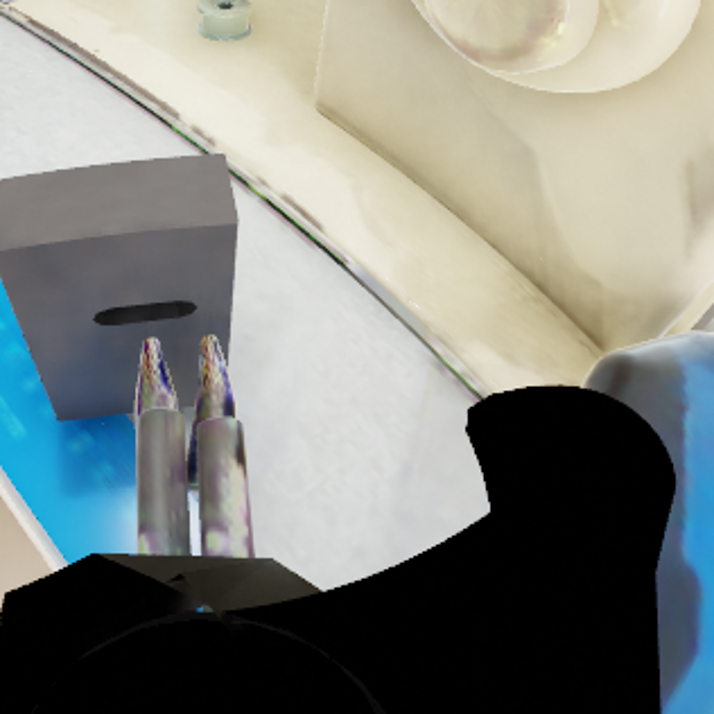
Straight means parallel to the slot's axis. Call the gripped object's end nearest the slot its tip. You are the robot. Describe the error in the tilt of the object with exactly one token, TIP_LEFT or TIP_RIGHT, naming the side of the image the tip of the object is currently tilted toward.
TIP_RIGHT
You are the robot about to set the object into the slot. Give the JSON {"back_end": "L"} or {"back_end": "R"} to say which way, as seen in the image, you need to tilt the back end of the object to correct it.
{"back_end": "R"}
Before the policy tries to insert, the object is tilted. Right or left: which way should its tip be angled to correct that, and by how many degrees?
Left, 4 degrees
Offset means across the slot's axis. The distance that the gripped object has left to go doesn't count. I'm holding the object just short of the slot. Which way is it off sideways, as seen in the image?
Right.
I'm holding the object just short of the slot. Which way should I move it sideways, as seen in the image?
Left.
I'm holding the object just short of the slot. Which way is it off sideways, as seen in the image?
Right.
